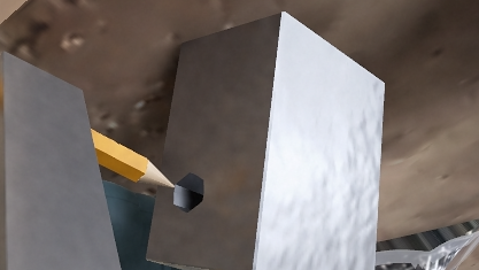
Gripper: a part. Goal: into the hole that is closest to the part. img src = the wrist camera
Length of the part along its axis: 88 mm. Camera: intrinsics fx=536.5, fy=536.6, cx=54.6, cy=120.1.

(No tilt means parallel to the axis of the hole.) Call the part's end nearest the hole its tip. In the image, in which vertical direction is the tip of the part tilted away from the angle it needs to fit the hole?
Down

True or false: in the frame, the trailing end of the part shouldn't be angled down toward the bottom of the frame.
False

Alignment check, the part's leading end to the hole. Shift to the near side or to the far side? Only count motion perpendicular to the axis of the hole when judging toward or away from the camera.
near side

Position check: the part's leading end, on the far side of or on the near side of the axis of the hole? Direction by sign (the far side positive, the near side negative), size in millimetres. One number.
1.6

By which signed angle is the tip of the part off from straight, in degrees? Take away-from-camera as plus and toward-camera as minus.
-8.8°

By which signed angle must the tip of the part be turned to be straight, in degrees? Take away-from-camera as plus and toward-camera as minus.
+8.8°
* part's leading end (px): (173, 186)
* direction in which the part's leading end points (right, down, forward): [0.83, 0.43, 0.35]
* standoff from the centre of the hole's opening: 4.2 mm
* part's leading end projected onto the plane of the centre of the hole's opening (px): (184, 191)
